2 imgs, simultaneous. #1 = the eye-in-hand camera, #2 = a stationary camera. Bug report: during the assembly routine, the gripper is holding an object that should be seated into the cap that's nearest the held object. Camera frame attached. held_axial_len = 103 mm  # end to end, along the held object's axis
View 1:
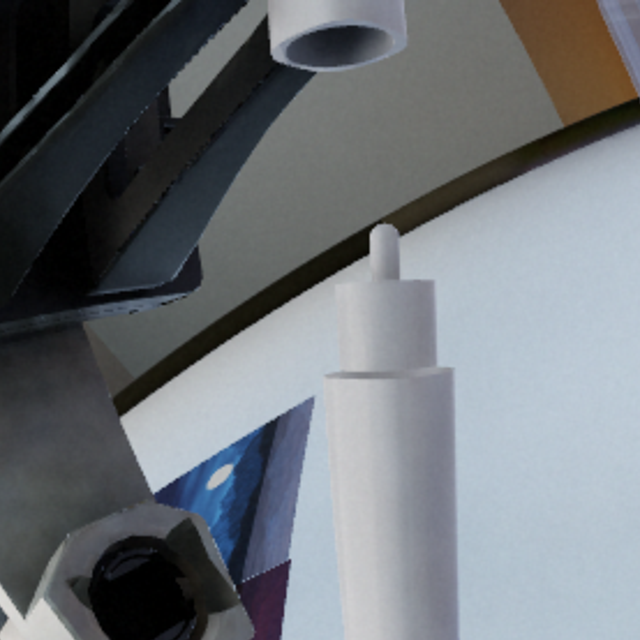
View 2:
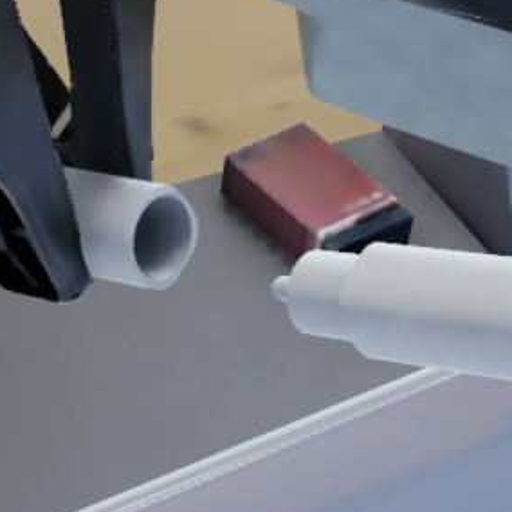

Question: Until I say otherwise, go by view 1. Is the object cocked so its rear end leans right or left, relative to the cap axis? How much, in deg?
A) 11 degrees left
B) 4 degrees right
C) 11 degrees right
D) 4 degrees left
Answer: D
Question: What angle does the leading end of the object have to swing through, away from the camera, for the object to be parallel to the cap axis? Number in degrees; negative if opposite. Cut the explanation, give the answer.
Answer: 0
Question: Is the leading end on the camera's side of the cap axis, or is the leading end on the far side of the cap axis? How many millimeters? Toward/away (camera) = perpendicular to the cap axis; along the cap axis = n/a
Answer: 1.7 mm to the far side
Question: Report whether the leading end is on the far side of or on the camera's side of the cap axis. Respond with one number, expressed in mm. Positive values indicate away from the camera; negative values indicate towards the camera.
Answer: 1.7
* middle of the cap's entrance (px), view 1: (339, 47)
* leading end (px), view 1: (384, 223)
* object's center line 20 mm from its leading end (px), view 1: (391, 411)
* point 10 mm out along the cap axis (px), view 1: (347, 132)
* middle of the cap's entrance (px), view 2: (162, 238)
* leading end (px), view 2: (274, 287)
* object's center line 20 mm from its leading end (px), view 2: (404, 304)
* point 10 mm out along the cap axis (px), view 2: (221, 249)
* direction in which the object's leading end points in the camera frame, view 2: [-0.73, -0.12, 0.67]
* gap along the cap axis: 20.0 mm
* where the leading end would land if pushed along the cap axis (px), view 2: (155, 261)
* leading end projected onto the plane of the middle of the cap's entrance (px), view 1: (366, 50)
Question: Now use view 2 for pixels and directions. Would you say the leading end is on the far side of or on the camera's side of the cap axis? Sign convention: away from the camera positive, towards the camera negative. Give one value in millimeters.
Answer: -0.5
